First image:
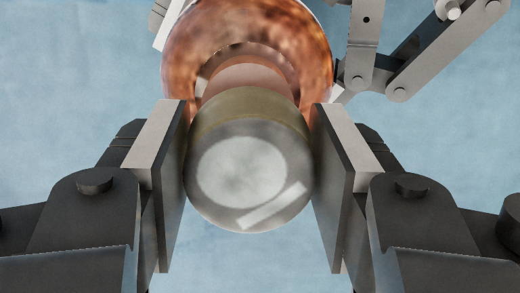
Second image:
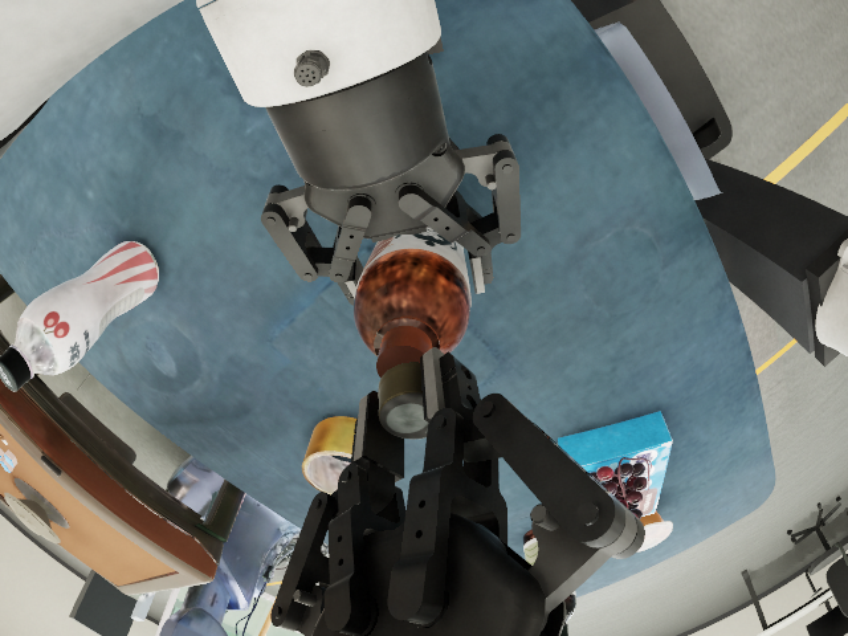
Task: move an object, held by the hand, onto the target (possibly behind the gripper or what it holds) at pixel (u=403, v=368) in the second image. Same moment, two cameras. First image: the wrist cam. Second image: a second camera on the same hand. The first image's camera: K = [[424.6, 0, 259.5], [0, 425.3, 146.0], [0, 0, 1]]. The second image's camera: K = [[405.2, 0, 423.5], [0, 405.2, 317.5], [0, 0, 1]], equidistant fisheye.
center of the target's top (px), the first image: (247, 110)
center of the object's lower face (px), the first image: (249, 144)
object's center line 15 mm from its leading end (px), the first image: (250, 173)
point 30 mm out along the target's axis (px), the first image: (248, 148)
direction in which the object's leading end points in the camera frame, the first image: [-0.04, -0.43, 0.90]
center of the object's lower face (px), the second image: (413, 388)
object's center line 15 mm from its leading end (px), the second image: (414, 413)
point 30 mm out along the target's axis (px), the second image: (397, 414)
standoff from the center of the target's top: 8.2 mm
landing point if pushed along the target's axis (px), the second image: (414, 376)
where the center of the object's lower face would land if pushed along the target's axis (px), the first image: (248, 134)
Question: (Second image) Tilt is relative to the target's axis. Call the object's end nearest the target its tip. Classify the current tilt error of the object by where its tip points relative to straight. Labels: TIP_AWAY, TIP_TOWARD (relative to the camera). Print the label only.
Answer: TIP_TOWARD
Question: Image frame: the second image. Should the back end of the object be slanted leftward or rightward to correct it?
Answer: It should be slanted leftward.
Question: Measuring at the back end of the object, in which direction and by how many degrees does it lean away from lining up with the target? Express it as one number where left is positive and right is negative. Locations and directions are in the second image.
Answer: -5°
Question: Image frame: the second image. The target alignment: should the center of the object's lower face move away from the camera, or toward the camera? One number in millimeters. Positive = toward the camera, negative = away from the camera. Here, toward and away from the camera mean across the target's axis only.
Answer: 4.1
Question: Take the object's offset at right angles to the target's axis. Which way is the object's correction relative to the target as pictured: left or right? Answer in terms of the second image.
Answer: Left
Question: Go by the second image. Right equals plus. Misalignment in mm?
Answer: 5.3 mm
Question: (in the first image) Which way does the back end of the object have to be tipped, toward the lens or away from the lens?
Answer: Toward the lens
